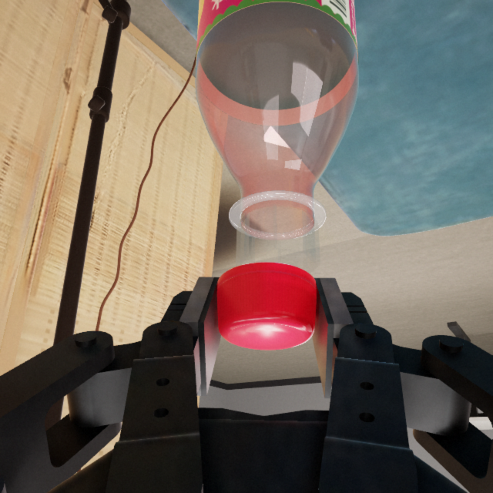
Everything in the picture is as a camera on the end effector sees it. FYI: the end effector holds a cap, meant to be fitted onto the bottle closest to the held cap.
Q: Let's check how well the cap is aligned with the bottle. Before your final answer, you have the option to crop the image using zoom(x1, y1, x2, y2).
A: zoom(190, 180, 350, 340)
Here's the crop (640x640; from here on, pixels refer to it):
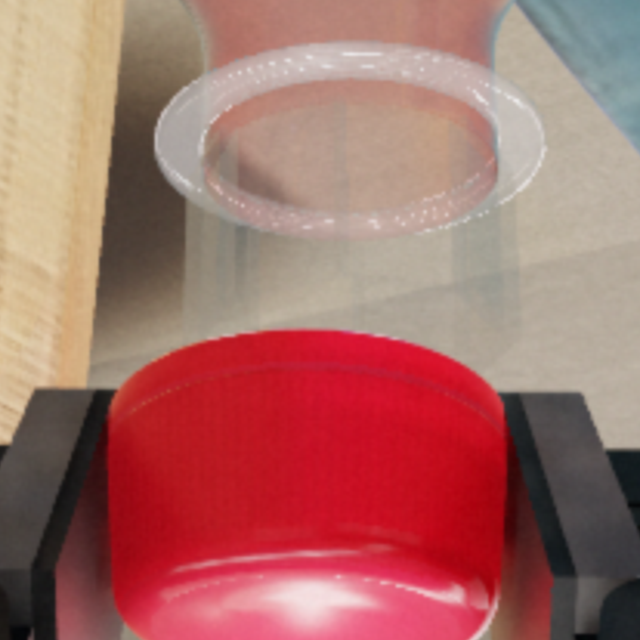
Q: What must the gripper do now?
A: Swing the cap's tail end 5° farther from the camera, pivoting on its leading end. Move the cap 3.5 mm right and 6.9 mm closer to the camera. Then push it straight on.
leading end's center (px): [306, 418]
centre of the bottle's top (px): [350, 342]
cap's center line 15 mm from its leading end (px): [305, 595]
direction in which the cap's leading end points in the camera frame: [0.03, -0.86, 0.50]
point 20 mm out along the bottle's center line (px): [353, 592]
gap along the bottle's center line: 3.7 mm
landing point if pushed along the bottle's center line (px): [306, 375]
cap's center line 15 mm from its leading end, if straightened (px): [306, 600]
